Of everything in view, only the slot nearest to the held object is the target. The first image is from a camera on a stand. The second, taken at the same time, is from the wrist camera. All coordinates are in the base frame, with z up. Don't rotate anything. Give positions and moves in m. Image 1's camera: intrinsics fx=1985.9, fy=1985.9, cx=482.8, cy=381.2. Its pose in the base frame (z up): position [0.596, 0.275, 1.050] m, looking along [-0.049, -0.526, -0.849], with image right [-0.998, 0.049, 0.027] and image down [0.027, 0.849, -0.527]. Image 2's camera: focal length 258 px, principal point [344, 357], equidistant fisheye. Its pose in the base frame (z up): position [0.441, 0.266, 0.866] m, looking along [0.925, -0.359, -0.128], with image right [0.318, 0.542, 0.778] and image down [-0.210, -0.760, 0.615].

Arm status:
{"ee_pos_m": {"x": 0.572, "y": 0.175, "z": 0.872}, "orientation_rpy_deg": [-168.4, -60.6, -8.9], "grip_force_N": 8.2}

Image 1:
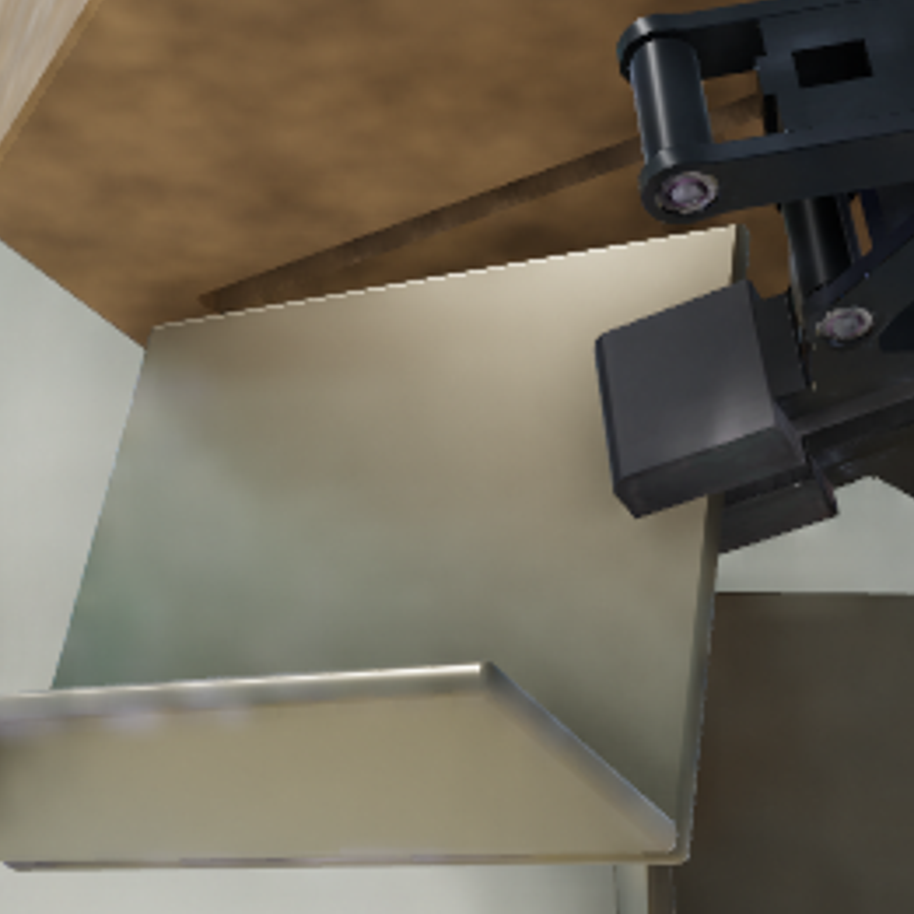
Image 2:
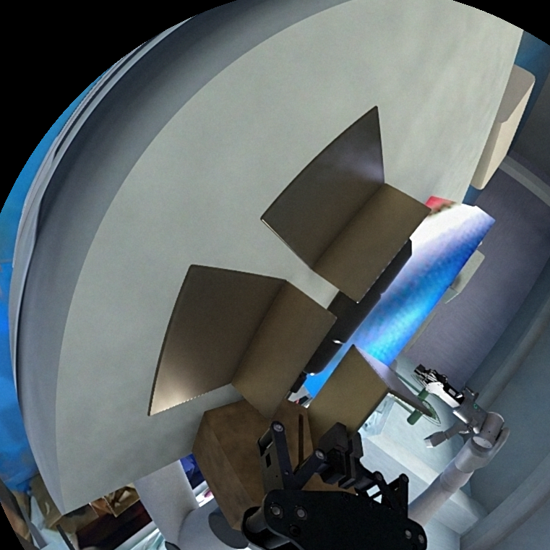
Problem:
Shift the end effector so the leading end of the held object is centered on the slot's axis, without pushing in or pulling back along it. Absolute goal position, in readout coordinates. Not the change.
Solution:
{"x": 0.565, "y": 0.175, "z": 0.872}
